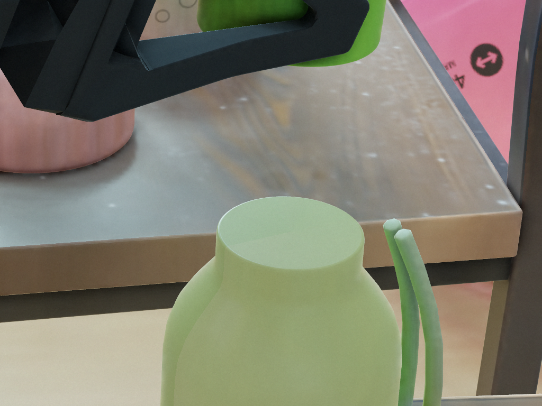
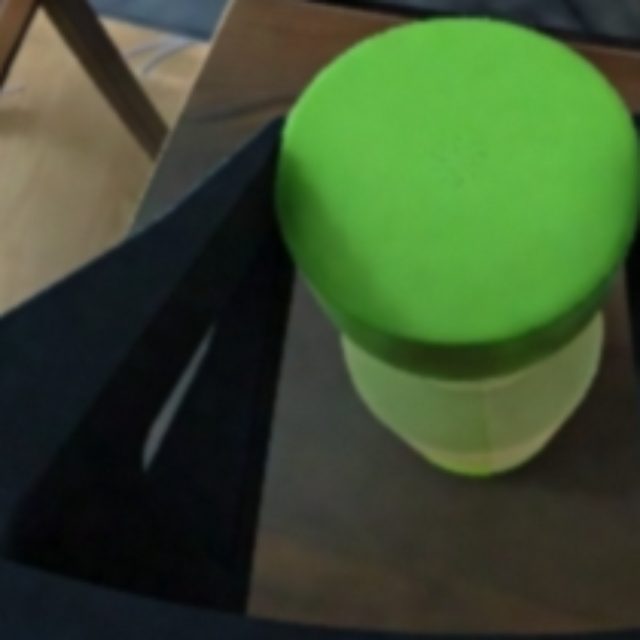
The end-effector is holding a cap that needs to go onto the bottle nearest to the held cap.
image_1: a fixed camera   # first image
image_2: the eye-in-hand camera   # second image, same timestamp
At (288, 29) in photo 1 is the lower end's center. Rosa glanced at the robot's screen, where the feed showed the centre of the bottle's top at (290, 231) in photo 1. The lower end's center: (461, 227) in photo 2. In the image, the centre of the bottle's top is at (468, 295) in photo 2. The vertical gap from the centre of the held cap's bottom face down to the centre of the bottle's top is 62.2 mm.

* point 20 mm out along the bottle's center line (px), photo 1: (294, 168)
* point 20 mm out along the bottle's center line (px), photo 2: (466, 271)
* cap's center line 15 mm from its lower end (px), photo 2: (459, 185)
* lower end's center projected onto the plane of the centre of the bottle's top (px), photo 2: (470, 315)
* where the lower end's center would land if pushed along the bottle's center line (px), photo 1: (275, 234)

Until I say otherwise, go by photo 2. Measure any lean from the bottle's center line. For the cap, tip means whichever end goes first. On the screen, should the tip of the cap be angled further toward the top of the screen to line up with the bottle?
Yes

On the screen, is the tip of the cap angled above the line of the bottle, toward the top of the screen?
No

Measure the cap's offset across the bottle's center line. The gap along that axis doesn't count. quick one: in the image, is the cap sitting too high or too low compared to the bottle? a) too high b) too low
b

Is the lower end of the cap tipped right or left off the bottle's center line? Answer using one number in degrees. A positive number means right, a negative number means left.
0

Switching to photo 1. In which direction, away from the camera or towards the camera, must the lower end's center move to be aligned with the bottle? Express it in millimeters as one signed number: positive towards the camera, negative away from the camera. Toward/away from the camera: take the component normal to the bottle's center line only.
-2
